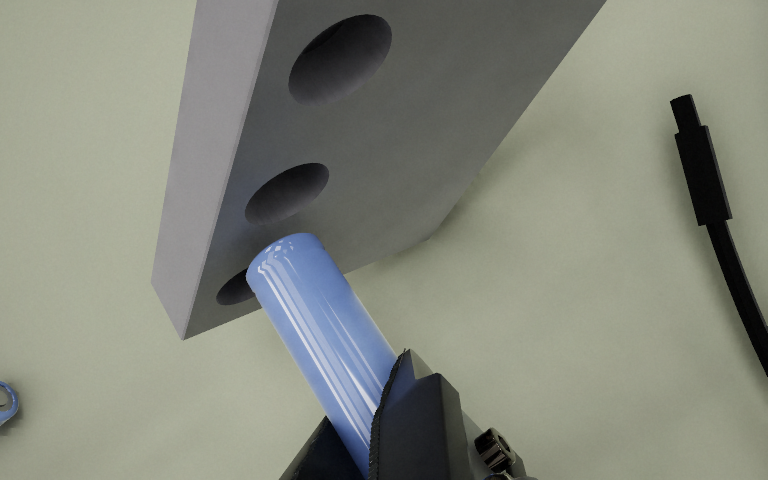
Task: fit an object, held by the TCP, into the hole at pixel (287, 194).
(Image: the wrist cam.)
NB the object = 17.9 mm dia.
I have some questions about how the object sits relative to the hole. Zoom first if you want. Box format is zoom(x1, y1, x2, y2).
zoom(130, 110, 490, 470)
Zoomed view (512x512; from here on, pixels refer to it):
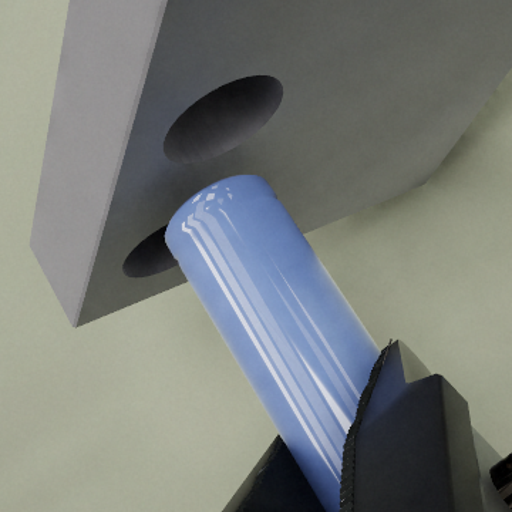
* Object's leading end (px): (215, 208)
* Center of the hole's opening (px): (224, 120)
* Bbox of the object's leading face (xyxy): [161, 170, 265, 245]
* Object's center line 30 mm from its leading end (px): (317, 371)
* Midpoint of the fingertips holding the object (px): (353, 395)
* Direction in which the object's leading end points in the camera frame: [-0.54, -0.76, 0.37]
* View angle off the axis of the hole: 64°
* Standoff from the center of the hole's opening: 5.8 mm
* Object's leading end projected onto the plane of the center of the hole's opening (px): (196, 179)

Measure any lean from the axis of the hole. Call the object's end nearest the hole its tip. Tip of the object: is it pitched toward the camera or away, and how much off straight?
Away, 4°

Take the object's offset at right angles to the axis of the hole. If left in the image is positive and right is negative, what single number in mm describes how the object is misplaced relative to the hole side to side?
+8.1 mm

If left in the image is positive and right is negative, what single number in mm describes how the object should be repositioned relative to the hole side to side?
-8.1 mm

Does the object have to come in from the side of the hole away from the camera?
Yes

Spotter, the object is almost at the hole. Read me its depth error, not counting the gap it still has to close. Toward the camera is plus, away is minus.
-12.5 mm
